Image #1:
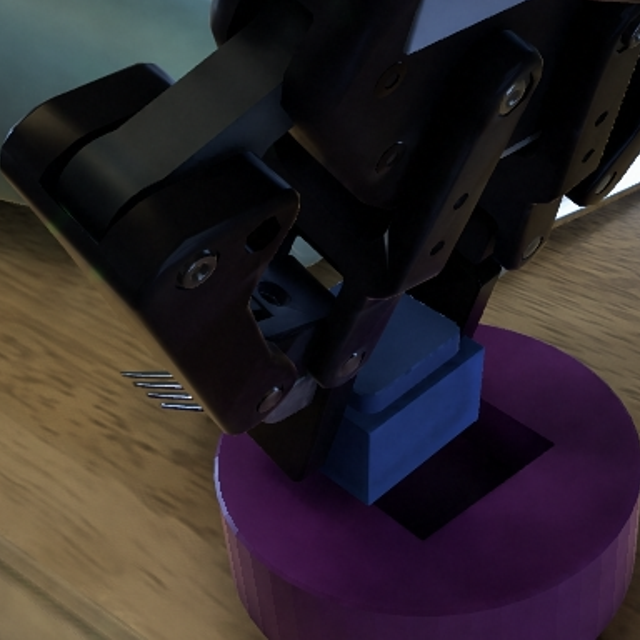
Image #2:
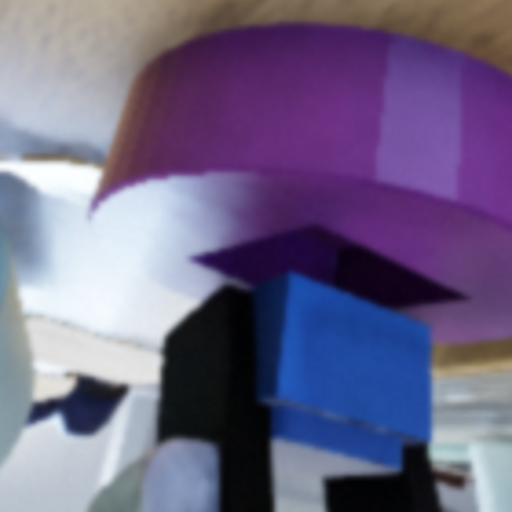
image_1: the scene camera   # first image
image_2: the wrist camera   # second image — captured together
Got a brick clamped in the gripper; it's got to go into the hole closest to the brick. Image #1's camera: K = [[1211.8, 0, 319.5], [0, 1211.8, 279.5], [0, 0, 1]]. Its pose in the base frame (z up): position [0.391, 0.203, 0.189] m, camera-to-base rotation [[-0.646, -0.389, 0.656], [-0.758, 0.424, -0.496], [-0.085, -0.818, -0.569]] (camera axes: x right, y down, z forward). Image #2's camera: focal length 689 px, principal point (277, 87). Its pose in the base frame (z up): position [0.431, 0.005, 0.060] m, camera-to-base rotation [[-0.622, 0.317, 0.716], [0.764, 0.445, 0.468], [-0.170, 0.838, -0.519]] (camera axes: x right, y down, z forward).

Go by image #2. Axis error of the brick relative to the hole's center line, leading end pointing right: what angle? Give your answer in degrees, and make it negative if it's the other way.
-3.1
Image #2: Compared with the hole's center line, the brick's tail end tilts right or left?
right
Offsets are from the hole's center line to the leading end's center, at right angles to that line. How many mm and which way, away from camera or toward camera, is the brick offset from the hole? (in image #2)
12.0 mm away from the camera.
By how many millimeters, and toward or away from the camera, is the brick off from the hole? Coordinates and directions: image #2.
12.0 mm away from the camera.
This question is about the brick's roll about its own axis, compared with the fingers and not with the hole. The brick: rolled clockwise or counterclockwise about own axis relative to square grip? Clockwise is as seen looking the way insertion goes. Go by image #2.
counterclockwise
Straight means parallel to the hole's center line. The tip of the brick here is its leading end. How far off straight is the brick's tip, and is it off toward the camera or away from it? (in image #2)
4.6°, away from the camera
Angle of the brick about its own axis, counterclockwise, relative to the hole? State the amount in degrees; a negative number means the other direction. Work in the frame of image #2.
4.7
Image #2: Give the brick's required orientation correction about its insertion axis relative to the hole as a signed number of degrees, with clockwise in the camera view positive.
4.7°
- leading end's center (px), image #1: (364, 419)
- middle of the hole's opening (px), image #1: (424, 445)
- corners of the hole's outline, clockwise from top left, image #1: (296, 445), (425, 363), (555, 444), (423, 542)
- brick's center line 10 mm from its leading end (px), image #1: (364, 383)
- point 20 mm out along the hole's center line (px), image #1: (420, 366)
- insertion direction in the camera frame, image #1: [0.09, 0.82, 0.57]
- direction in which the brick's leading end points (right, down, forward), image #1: [0.02, 0.78, 0.63]
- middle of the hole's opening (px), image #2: (323, 278)
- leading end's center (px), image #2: (308, 318)
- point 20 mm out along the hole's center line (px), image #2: (306, 400)
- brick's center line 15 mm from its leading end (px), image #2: (300, 404)
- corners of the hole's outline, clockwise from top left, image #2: (184, 258), (316, 223), (473, 299), (328, 316)
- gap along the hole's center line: 4.4 mm
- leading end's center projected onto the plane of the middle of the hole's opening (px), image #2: (311, 295)
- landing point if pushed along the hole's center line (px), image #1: (365, 436)
